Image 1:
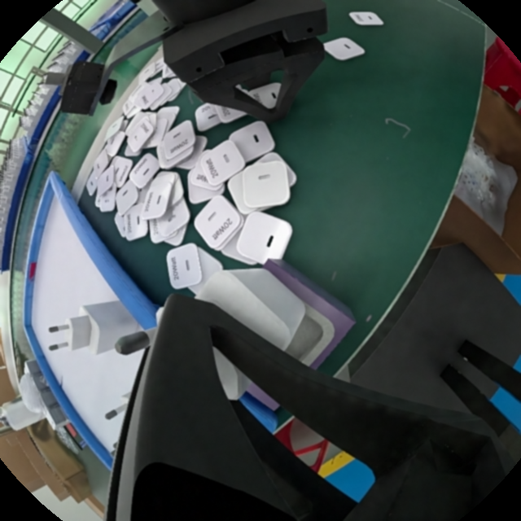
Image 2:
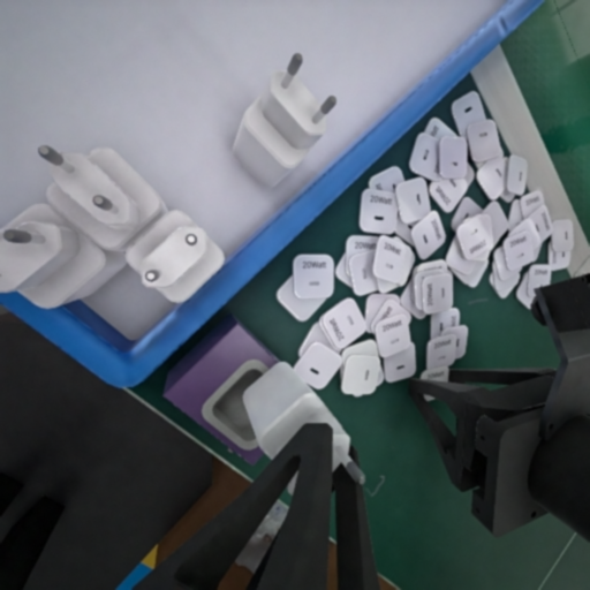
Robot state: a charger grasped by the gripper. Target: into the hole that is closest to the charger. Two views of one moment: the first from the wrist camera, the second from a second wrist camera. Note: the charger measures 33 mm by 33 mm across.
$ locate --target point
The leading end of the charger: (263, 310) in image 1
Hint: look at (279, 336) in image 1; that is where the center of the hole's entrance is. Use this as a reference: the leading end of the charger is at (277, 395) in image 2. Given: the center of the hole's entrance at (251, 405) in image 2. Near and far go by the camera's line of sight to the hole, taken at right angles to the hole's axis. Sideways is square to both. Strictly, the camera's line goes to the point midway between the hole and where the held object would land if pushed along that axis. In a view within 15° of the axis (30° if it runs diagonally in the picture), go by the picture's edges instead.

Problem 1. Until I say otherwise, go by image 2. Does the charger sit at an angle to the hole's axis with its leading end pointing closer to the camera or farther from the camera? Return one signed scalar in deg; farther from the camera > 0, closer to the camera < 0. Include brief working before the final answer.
Leading end at (277, 395)
50 mm back along its center line: (309, 446)
If it were straight, that would be at (308, 446)
The difference has a component of 0.4 px farther from the camera
At about 1.98 px/mm, that's 0.4 / 1.98 = 0.2 mm
Its rear end leans asin(0.2 / 50) = 0° that way
Answer: 0

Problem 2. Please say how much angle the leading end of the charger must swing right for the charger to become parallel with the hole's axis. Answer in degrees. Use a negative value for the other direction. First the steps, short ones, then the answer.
Leading end at (277, 395)
50 mm back along its center line: (309, 446)
If it were straight, that would be at (308, 446)
The difference has a component of 0.3 px right
At about 2.37 px/mm, that's 0.3 / 2.37 = 0.1 mm
Its rear end leans asin(0.1 / 50) = 0° that way
Answer: 0

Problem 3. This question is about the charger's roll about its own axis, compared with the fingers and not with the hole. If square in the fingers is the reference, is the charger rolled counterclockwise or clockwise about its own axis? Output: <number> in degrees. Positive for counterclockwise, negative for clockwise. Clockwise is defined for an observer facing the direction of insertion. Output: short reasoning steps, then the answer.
Across its leading end, its midline runs from (255, 414) to (298, 376)
Square in the fingers, that would run from (257, 416) to (296, 374)
So it's rolled about 7° clockwise
Answer: -7

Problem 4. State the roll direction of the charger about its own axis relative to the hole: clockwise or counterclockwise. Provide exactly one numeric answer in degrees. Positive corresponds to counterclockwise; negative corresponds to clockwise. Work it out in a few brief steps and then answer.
Across its leading end, its midline runs from (255, 414) to (298, 376)
Matched to the hole, that would run from (257, 416) to (297, 374)
So it's rolled about 6° clockwise
Answer: -6

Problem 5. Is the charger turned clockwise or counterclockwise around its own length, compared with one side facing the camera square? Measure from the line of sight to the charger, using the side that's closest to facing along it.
Counterclockwise

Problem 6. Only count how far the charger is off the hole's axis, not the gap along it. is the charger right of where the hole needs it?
yes

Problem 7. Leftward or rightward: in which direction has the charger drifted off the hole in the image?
Rightward

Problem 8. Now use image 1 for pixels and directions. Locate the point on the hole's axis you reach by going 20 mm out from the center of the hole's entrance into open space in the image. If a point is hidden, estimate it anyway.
(269, 350)

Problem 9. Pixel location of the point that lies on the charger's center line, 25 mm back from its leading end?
(246, 321)

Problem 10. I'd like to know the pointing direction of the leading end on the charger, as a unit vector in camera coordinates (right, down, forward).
[0.29, 0.02, 0.96]

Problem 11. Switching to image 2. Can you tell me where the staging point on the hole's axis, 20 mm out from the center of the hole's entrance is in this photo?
(258, 423)

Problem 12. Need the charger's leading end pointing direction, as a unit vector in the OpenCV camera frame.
[-0.33, -0.12, 0.94]

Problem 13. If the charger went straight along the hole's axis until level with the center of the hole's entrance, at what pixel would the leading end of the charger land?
(276, 393)

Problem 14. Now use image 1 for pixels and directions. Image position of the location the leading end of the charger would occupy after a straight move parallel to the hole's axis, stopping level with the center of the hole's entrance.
(264, 309)
